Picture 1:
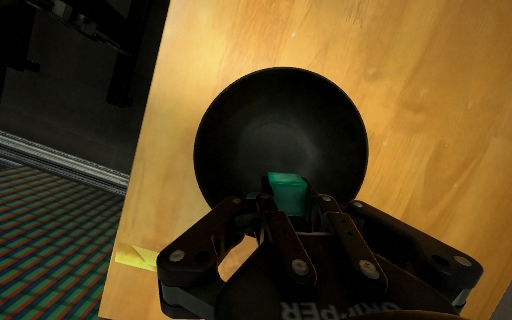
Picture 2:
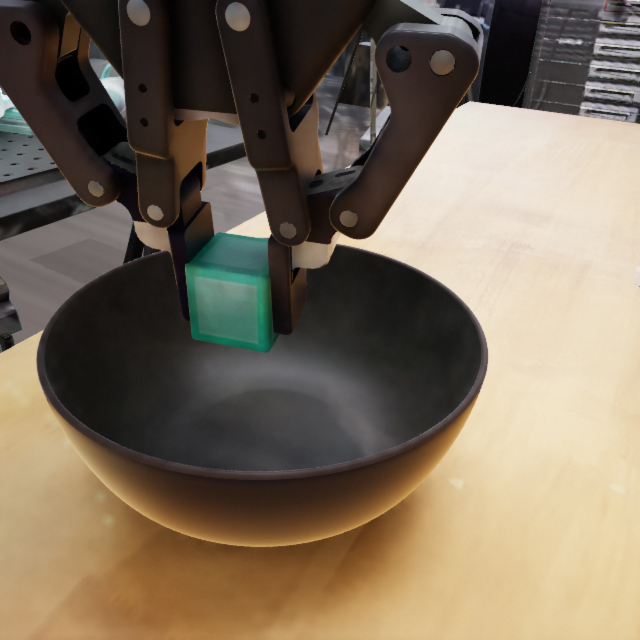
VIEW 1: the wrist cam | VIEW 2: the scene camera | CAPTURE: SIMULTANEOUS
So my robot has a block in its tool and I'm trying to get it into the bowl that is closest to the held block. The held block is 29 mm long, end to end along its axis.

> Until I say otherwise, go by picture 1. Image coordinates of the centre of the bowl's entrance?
(282, 160)
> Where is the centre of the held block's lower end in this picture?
(280, 186)
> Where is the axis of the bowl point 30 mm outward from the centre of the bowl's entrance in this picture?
(289, 166)
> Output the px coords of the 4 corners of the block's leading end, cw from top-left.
(267, 171), (297, 173), (294, 201), (264, 199)
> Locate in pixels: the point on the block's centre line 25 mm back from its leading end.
(286, 197)
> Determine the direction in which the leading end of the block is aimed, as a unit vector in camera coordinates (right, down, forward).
[-0.05, -0.20, 0.98]
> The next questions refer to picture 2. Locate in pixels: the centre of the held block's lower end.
(243, 326)
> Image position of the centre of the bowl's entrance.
(268, 320)
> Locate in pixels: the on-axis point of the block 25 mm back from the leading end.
(241, 264)
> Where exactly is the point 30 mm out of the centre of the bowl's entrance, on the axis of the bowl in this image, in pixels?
(268, 251)
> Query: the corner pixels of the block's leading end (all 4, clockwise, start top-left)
(221, 301), (293, 313), (268, 354), (190, 340)
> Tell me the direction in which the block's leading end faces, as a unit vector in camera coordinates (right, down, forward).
[-0.03, 0.84, 0.54]
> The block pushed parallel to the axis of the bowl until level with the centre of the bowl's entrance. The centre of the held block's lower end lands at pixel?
(244, 350)
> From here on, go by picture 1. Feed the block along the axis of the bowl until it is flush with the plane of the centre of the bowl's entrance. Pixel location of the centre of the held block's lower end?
(279, 183)
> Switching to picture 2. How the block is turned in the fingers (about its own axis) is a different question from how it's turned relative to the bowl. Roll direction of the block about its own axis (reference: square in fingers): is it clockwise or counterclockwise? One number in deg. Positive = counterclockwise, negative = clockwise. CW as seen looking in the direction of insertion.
-2
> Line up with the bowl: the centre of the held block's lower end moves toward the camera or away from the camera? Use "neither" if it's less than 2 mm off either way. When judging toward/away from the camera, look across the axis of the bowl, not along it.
Away
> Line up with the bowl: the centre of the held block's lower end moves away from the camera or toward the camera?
Away
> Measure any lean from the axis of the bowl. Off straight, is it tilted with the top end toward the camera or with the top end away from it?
Top toward
